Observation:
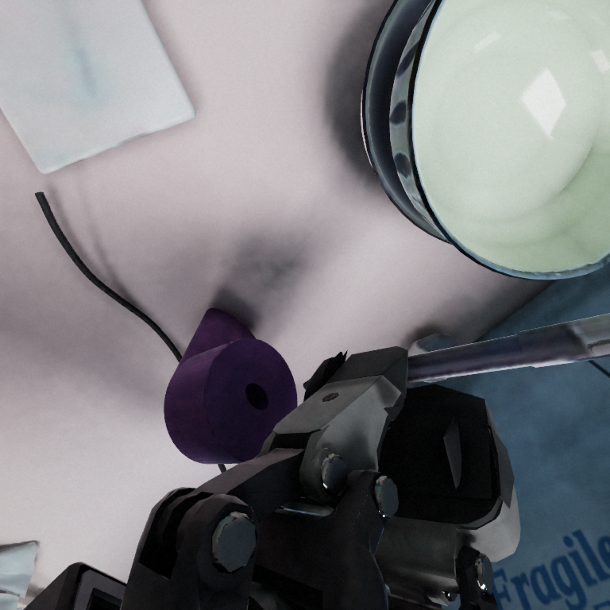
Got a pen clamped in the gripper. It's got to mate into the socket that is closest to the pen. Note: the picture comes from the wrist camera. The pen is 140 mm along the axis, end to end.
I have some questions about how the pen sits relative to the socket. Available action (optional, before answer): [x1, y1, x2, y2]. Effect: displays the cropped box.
[210, 350, 330, 470]
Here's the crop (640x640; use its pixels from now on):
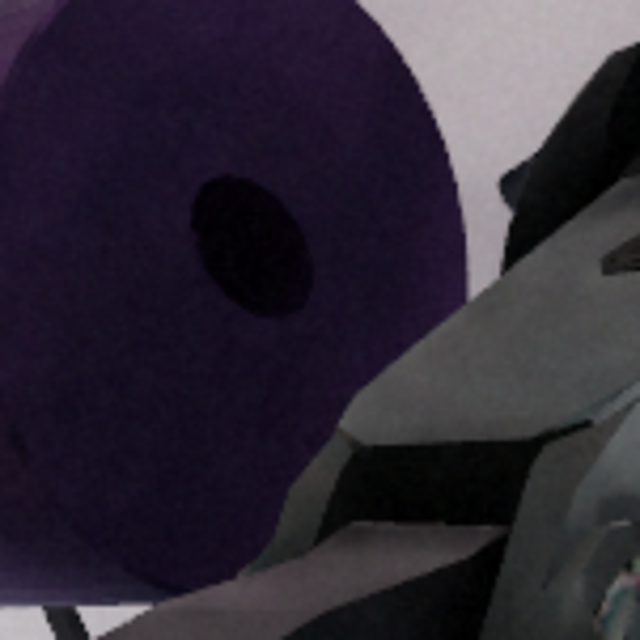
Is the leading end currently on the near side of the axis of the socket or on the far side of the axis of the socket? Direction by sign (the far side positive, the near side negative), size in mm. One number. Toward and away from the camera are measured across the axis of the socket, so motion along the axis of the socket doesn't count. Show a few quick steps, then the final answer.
Leading end at [516, 196], socket at [253, 246]
Gap along the axis ≈ 22.0 mm
Pushed straight in, it lands at [331, 233]
Its miss has a component of 78.6 px to the far side
Scale that way ≈ 8.55 px/mm
Offset = 78.6 / 8.55 = 9.2 mm
Answer: 9.2
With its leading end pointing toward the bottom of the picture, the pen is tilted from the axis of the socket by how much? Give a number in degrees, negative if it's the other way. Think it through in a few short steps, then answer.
Leading end at [516, 196]
10 mm back along its center line: [606, 181]
If it were straight, that would be at [612, 177]
The difference has a component of 2.3 px toward the bottom of the picture
At about 13.17 px/mm, that's 2.3 / 13.17 = 0.2 mm
Its back end leans asin(0.2 / 10) = 1° that way, so its leading end points toward the top of the picture
Answer: -1
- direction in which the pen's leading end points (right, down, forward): [-0.70, 0.28, 0.66]
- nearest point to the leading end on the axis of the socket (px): [441, 209]
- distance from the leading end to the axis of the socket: 9.2 mm
